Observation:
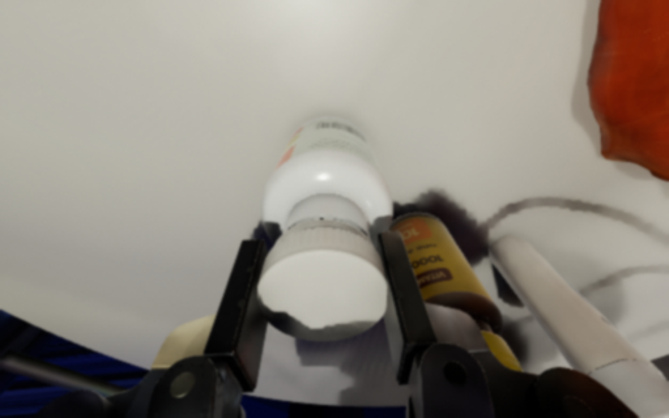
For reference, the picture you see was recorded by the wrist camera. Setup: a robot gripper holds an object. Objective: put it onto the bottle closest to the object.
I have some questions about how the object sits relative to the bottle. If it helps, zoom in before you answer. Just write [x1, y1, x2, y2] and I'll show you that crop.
[250, 200, 420, 370]
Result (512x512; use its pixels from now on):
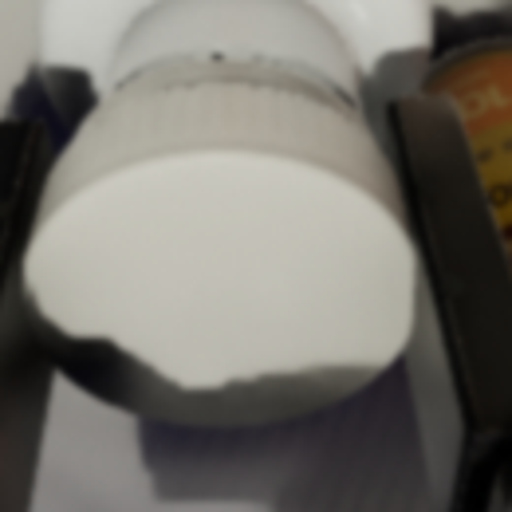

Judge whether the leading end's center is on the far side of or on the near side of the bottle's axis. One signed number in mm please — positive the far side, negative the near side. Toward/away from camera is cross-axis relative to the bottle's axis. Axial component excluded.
3.2

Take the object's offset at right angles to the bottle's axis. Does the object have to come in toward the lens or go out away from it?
in
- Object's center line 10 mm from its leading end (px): [223, 256]
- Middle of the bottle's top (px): [229, 161]
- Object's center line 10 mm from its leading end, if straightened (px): [221, 255]
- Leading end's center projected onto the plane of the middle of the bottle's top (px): [224, 182]

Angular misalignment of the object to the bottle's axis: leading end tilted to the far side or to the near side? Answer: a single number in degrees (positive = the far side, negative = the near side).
-1
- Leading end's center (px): [224, 190]
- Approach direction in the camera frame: [0.00, -0.51, 0.86]
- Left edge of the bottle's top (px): [88, 156]
